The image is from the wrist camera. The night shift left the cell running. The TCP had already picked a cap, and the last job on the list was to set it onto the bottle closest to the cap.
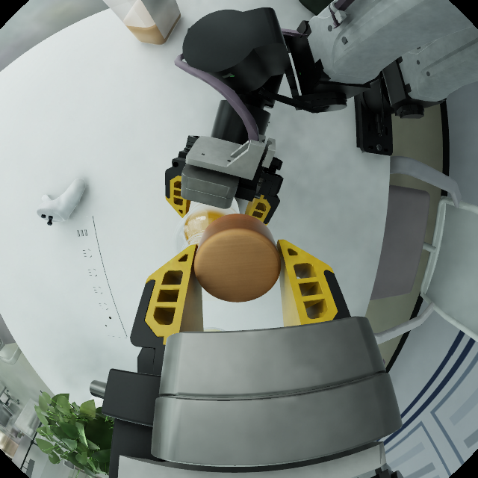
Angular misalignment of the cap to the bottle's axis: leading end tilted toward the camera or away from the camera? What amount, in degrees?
Toward, 8°
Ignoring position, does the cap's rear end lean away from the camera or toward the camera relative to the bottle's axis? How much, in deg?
Away, 8°
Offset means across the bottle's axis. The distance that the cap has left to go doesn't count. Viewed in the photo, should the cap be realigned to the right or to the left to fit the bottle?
Left
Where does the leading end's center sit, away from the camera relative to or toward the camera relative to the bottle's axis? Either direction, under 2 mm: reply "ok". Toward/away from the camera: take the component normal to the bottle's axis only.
Toward
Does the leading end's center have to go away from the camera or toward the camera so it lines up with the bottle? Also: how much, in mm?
Away, 17.6 mm
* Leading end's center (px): [237, 248]
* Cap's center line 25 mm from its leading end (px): [237, 269]
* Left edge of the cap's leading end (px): [199, 243]
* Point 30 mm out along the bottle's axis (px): [197, 283]
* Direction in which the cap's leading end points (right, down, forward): [-0.02, -0.44, 0.90]
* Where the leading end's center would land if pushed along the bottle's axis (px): [236, 243]
